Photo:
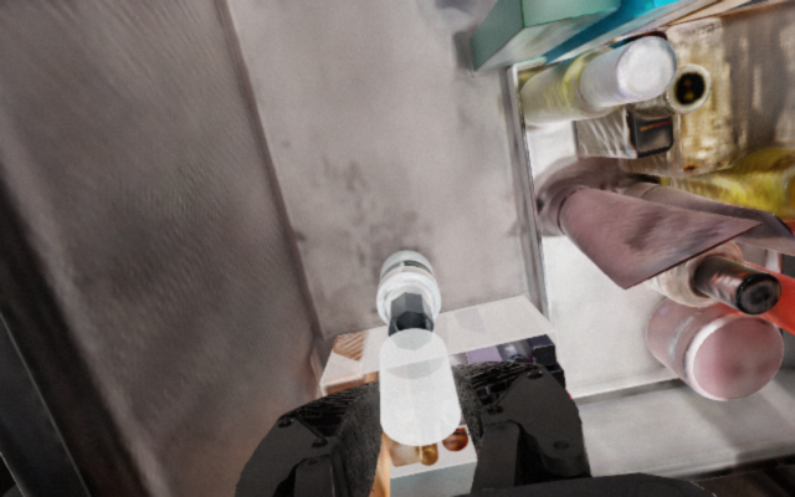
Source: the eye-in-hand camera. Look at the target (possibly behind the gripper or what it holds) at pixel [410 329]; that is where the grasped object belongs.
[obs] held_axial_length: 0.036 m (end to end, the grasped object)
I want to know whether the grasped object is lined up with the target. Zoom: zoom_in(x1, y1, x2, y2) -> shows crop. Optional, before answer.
zoom_in(310, 250, 530, 470)
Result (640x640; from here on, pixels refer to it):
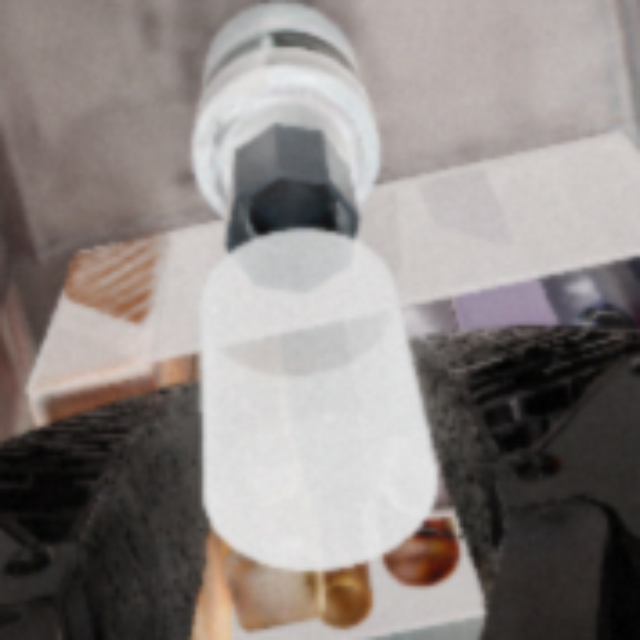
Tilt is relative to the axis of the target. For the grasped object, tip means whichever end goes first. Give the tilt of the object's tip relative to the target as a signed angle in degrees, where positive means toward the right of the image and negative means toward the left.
-1.9°
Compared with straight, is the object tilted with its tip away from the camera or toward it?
It's tilted with its tip toward the camera.
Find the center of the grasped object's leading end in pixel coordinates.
[298, 305]
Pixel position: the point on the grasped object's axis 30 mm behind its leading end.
[317, 462]
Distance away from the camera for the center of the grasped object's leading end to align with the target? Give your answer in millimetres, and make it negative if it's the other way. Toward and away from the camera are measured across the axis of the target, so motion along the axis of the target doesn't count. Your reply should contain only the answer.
4.5
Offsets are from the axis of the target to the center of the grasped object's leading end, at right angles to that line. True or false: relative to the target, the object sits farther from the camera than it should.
False
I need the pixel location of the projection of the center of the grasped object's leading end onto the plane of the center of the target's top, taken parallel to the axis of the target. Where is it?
[291, 210]
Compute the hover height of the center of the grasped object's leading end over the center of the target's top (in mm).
35.1 mm
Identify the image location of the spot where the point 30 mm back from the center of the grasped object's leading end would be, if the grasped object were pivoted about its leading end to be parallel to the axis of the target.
[306, 419]
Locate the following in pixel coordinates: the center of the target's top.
[291, 233]
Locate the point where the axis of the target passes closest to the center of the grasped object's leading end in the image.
[299, 331]
